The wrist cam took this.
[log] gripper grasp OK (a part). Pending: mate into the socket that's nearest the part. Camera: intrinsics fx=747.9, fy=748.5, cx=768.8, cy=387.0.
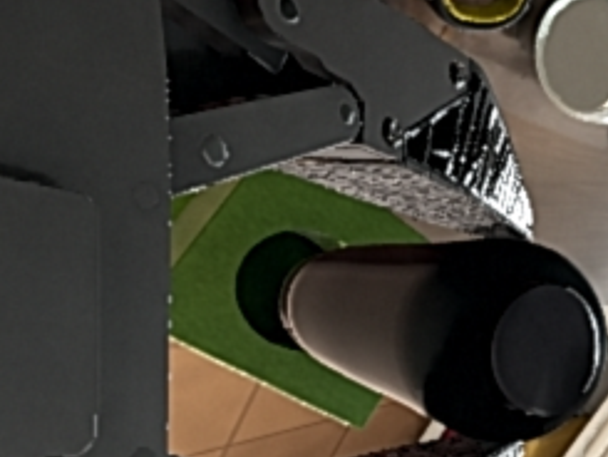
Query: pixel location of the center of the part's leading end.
[341, 305]

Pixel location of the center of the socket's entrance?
[306, 291]

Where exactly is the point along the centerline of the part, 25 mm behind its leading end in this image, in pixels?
[368, 311]

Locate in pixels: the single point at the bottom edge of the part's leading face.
[331, 358]

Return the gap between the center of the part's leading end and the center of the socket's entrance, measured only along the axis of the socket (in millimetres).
23.1 mm

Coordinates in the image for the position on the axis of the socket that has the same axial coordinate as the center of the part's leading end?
[331, 295]

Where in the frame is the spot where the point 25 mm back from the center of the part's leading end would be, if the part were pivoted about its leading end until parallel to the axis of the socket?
[371, 311]

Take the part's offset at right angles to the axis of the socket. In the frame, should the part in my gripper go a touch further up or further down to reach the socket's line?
up

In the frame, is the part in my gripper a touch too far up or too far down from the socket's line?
down

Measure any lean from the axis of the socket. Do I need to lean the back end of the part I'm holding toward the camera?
No.

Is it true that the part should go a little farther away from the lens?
No

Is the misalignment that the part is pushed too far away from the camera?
Yes
